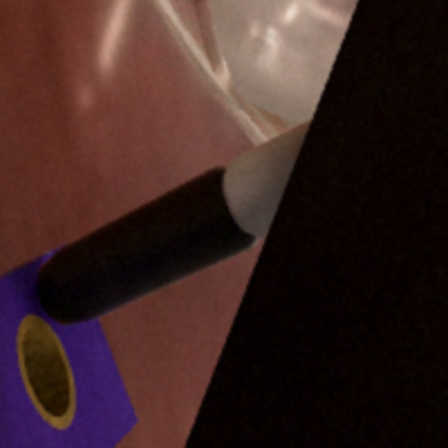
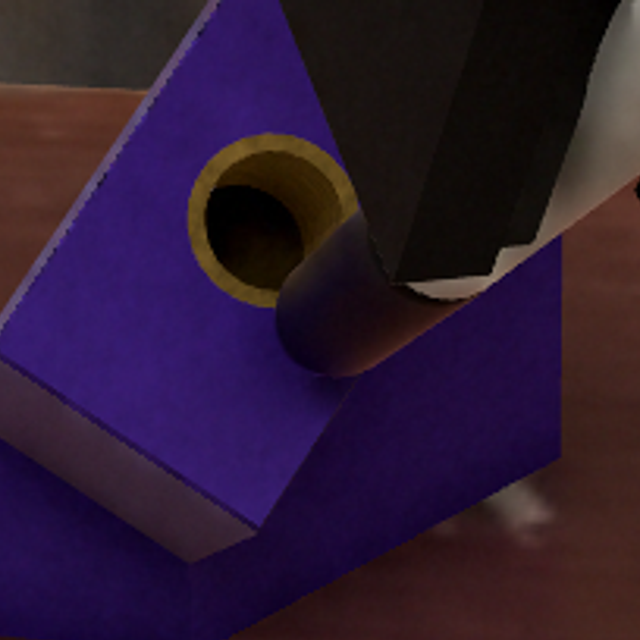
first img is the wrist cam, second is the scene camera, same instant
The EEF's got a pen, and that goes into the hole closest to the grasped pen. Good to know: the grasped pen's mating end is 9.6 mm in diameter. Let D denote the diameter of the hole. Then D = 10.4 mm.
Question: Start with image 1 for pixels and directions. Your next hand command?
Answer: Swing the pen's back end 10 degrees away from the camera, pivoting on its leading end. Move the pen 8 mm down in the image and 5 mm towards the camera. Then slide it straight in.
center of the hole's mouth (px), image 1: [46, 370]
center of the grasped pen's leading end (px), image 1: [51, 296]
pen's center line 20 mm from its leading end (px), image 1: [185, 230]
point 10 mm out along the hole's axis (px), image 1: [122, 337]
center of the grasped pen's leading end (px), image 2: [319, 328]
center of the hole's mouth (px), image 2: [274, 220]
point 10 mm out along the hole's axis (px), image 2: [296, 201]
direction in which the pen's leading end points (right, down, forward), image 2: [-0.28, 0.17, 0.95]
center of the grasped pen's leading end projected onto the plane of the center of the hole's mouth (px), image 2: [316, 331]
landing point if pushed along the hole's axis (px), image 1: [40, 301]
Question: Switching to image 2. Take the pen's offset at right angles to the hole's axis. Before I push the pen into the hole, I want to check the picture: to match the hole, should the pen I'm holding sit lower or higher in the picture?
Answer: higher
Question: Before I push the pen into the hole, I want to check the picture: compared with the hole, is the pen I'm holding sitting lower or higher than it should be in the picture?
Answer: lower
